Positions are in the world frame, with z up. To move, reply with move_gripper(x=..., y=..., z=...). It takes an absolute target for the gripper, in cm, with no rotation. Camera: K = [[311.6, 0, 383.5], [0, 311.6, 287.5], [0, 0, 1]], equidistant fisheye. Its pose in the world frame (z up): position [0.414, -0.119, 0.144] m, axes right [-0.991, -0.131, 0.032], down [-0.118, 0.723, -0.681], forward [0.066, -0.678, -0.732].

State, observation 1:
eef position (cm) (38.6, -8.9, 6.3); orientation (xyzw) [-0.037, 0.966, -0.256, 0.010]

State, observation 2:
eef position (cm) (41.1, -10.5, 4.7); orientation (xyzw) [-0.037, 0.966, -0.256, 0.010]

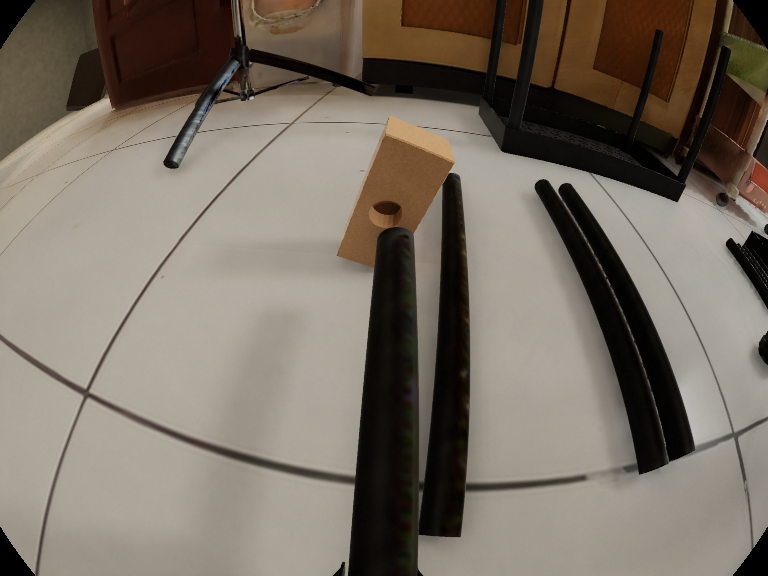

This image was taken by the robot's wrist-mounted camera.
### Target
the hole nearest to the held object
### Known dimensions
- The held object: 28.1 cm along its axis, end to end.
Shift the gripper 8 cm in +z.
move_gripper(x=41.1, y=-10.5, z=12.7)
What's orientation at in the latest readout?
[-0.037, 0.966, -0.256, 0.010]
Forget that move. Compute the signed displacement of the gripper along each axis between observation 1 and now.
(2.5, -1.6, -1.6)
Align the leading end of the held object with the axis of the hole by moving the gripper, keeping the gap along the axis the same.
move_gripper(x=41.8, y=-10.5, z=4.4)
